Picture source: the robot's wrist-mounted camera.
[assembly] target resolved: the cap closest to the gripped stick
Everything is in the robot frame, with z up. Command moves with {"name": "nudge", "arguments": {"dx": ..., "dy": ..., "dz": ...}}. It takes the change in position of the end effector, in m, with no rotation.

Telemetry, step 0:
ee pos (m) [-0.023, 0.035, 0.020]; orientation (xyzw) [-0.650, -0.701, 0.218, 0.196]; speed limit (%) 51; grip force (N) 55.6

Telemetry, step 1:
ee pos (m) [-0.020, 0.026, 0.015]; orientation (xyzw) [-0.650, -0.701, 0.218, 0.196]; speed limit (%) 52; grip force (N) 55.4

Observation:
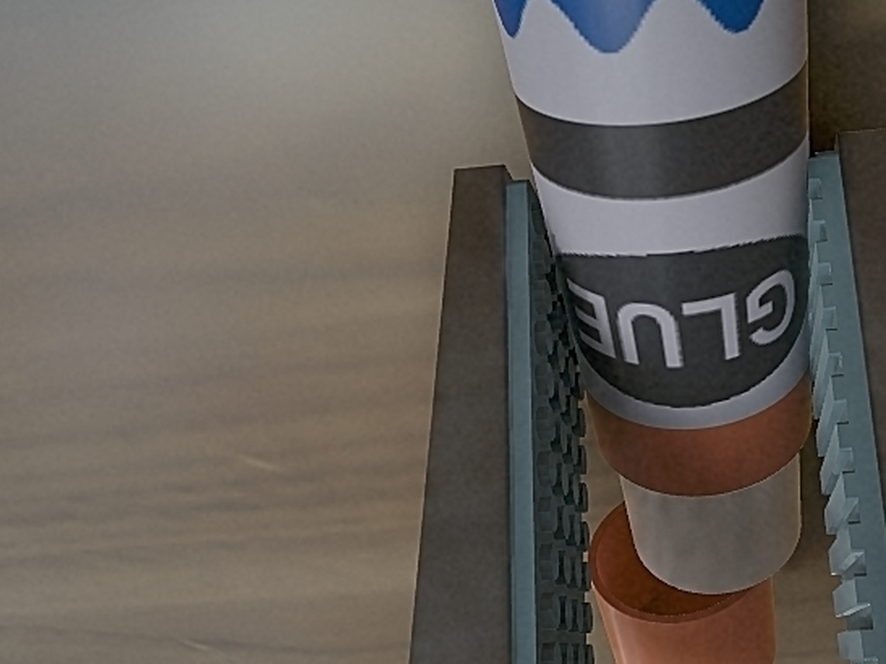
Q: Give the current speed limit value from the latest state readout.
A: 52%
